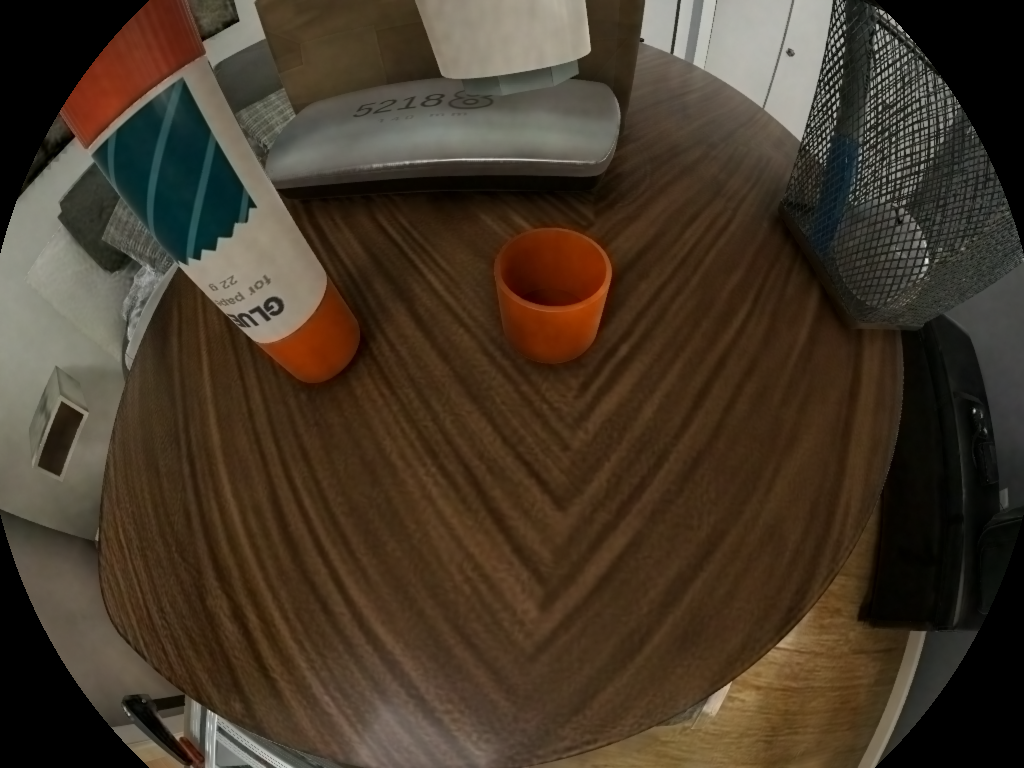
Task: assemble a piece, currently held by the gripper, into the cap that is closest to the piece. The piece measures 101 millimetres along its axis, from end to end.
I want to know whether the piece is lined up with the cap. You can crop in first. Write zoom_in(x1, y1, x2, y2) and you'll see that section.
zoom_in(230, 0, 770, 540)
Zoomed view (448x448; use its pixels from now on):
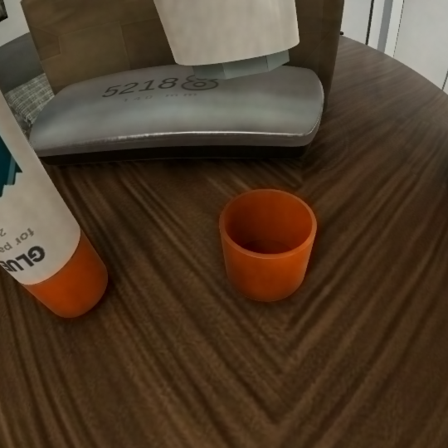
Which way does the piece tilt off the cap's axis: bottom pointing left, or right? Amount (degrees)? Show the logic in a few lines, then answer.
Bottom at (239, 63)
10 mm back along its center line: (229, 17)
If it were straight, that would be at (237, 17)
The difference has a component of 7.6 px left
At about 5.68 px/mm, that's 7.6 / 5.68 = 1.3 mm
Its tail end leans asin(1.3 / 10) = 7° that way, so its bottom points right
Answer: Right, 7°
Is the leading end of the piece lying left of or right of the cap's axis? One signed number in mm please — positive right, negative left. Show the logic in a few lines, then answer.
Bottom at (239, 63), cap at (268, 219)
Gap along the axis ≈ 40.8 mm
Pushed straight in, it lands at (246, 206)
Its miss has a component of 21.8 px left
Scale that way ≈ 3.67 px/mm
Offset = 21.8 / 3.67 = 5.9 mm
Answer: -5.9
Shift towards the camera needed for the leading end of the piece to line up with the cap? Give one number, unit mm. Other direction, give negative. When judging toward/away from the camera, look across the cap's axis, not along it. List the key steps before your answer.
Bottom at (239, 63), cap at (268, 219)
Gap along the axis ≈ 40.8 mm
Pushed straight in, it lands at (246, 206)
Its miss has a component of 12.5 px farther from the camera
Scale that way ≈ 2.52 px/mm
Offset = 12.5 / 2.52 = 5.0 mm
Answer: 5.0
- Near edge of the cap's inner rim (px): (268, 254)
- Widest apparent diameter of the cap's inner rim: 89 px
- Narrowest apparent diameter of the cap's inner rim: 63 px
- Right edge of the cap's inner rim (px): (312, 220)
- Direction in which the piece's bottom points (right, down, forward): [0.19, 0.42, 0.89]
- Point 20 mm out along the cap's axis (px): (270, 158)
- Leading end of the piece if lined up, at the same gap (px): (272, 70)
